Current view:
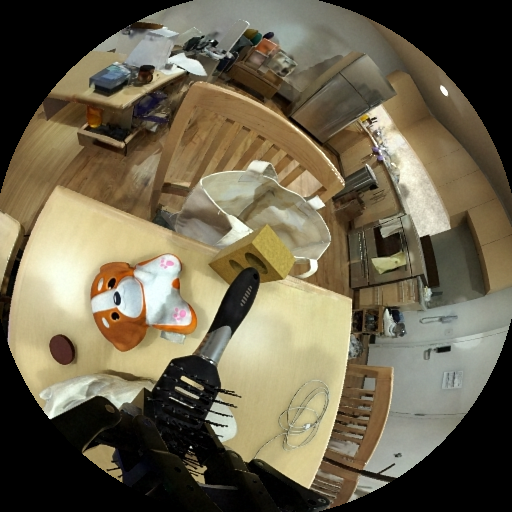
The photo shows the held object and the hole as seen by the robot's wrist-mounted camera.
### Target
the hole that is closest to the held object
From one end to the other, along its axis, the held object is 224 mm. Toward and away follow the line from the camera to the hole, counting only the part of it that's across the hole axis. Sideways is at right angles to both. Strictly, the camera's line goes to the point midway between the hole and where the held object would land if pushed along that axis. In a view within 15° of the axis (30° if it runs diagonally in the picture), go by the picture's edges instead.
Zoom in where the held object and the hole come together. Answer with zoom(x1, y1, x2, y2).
zoom(150, 240, 290, 380)
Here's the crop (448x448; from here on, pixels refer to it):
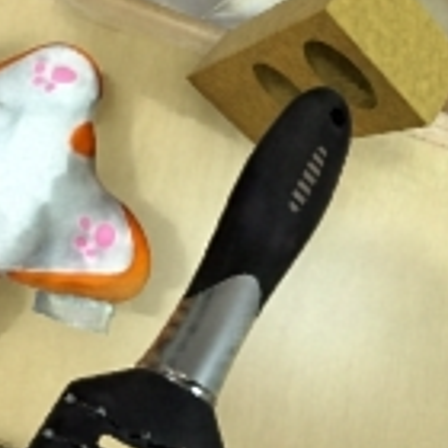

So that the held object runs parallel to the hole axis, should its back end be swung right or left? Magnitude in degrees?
6° left

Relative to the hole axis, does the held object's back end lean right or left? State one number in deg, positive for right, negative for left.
6

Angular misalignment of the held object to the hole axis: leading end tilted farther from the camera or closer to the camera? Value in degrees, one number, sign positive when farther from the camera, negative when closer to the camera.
13

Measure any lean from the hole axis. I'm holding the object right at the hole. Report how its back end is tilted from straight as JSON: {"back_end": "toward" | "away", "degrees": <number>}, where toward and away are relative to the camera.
{"back_end": "toward", "degrees": 13}

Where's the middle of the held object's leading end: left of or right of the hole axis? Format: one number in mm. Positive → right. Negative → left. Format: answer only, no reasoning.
3.0

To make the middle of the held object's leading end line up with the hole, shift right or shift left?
left

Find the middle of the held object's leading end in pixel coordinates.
(337, 94)

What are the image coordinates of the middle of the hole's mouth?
(339, 76)

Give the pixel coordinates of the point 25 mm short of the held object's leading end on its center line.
(309, 146)

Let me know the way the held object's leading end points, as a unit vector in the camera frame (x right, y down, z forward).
[0.34, -0.60, 0.72]

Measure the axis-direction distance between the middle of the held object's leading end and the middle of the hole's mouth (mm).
5.4

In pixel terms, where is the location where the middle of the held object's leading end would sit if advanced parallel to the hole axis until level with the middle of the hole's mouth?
(345, 83)
